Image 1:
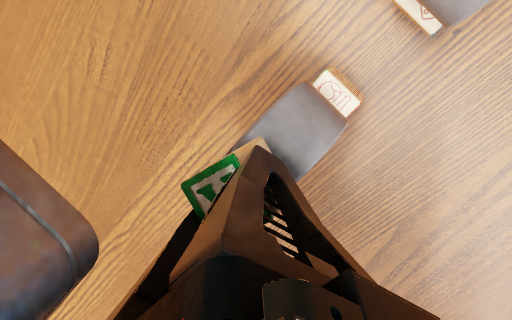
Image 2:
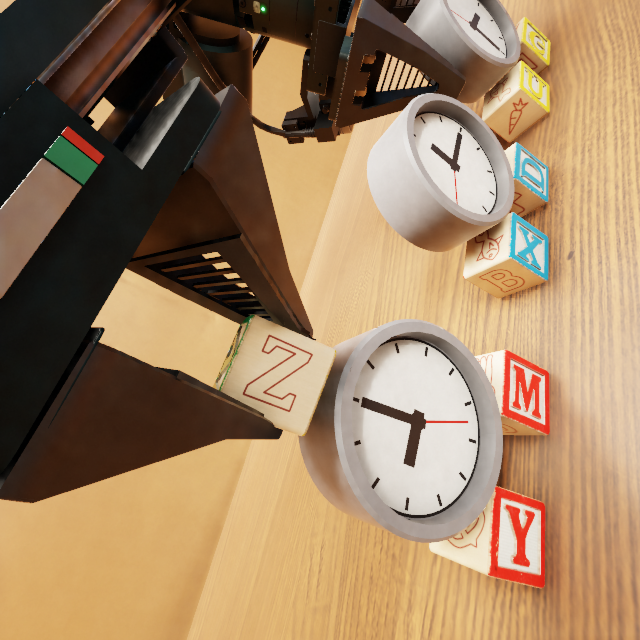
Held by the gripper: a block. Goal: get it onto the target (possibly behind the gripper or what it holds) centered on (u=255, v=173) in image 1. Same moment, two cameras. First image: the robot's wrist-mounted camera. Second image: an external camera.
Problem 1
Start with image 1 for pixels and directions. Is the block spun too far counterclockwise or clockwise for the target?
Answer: Clockwise
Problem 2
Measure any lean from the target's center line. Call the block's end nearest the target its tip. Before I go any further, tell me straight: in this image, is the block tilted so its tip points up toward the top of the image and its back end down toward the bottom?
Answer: No
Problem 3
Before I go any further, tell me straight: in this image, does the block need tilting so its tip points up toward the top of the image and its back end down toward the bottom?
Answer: Yes
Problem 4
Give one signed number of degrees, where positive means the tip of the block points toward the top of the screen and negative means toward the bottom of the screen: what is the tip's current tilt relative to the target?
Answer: -3
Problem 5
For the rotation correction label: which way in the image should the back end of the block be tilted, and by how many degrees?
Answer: Right, 2°
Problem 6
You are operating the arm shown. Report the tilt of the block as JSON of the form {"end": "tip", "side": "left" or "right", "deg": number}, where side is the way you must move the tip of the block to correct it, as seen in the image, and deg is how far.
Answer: {"end": "tip", "side": "left", "deg": 2}
